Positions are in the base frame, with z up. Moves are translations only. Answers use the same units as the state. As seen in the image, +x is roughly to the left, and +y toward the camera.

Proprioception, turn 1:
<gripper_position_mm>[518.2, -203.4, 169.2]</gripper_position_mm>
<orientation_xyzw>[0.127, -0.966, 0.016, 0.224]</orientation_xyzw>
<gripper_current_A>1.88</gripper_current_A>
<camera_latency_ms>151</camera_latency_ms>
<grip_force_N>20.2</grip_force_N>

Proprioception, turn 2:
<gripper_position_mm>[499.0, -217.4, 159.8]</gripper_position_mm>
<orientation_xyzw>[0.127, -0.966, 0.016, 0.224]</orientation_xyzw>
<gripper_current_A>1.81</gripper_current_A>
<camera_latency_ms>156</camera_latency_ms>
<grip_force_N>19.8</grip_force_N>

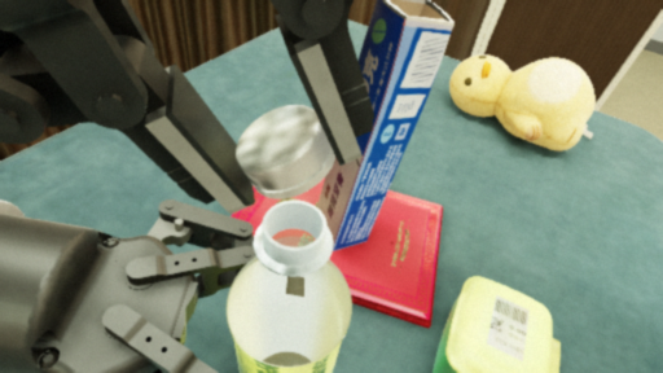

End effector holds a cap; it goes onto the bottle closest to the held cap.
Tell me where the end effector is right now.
[499.0, -217.4, 159.8]

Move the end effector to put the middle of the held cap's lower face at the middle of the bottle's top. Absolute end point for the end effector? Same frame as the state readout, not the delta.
[497.4, -222.1, 124.7]

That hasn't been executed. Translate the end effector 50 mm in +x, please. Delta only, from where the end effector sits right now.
[50.0, 0.0, 0.0]
